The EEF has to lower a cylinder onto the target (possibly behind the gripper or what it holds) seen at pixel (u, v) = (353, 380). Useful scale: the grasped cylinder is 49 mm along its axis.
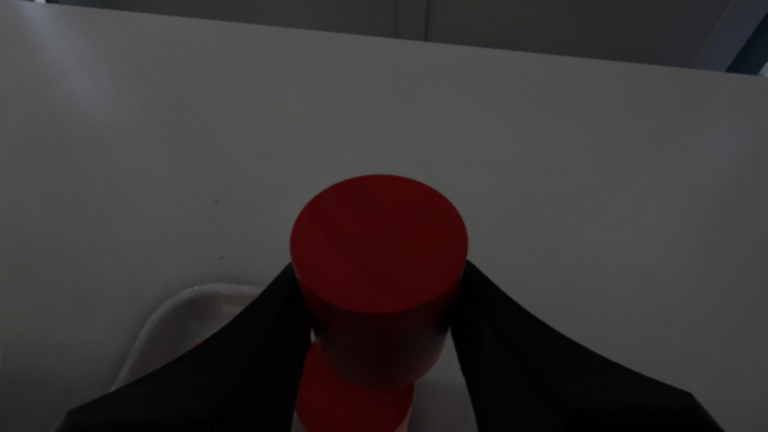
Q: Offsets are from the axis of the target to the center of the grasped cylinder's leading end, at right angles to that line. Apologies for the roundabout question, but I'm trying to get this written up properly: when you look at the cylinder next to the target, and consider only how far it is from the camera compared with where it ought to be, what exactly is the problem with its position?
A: It's too far from the camera
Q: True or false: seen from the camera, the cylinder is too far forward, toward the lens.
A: False
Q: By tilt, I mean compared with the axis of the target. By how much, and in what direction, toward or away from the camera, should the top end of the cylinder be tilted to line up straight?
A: 2° toward the camera
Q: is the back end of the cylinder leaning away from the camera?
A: yes
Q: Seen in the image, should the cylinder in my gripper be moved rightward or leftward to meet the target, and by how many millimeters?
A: Leftward, 11.8 mm
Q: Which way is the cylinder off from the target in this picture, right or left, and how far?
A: Right, 11.8 mm
